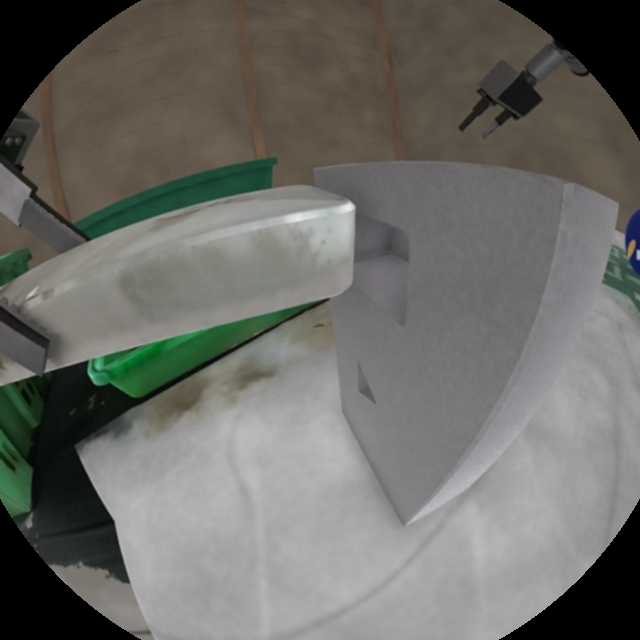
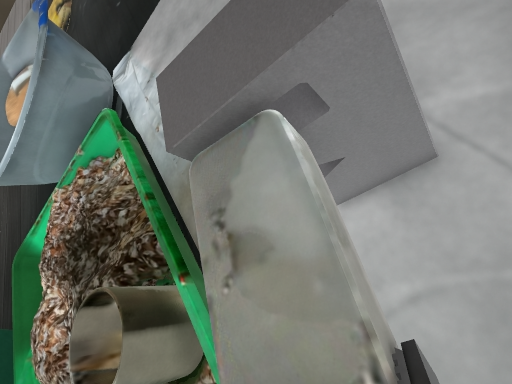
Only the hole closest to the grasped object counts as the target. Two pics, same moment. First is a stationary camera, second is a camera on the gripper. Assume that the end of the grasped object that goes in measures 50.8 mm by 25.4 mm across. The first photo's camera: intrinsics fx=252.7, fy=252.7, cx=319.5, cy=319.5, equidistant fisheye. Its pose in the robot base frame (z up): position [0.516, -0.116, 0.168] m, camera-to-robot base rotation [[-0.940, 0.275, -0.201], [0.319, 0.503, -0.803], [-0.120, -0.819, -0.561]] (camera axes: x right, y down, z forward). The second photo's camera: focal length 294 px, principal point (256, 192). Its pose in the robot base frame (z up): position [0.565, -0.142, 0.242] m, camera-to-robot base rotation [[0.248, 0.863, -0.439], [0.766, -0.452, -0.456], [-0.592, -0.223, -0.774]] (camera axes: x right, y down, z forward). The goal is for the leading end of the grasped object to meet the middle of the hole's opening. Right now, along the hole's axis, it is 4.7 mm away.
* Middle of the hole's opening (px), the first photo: (359, 253)
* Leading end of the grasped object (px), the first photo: (330, 226)
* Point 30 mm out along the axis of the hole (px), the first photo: (266, 275)
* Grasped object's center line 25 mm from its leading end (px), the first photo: (257, 238)
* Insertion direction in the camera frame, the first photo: [0.94, -0.28, 0.20]
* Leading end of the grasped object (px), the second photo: (243, 145)
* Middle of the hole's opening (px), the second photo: (270, 129)
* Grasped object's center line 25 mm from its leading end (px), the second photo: (256, 191)
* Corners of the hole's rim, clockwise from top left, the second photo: (210, 149), (304, 79), (331, 109), (246, 165)
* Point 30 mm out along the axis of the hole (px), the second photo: (290, 185)
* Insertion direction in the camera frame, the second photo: [-0.25, -0.86, 0.44]
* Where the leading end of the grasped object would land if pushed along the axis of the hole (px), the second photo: (241, 137)
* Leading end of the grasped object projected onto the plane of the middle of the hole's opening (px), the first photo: (342, 224)
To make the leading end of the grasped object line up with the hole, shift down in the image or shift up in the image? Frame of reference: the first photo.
Down
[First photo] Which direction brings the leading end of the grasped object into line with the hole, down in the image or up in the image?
Down
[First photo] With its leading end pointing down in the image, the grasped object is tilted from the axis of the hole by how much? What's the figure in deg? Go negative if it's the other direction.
3
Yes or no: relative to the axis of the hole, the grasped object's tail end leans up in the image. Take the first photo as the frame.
Yes
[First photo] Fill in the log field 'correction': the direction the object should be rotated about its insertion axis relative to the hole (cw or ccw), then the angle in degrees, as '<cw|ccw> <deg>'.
ccw 6
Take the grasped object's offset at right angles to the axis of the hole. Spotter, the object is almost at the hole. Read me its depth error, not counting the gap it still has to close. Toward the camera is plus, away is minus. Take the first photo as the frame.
-9.1 mm
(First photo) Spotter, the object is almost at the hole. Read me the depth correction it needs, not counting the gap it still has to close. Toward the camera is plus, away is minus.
+9.1 mm
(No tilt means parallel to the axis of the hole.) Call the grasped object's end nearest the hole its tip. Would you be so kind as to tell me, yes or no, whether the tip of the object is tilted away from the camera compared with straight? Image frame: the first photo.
Yes
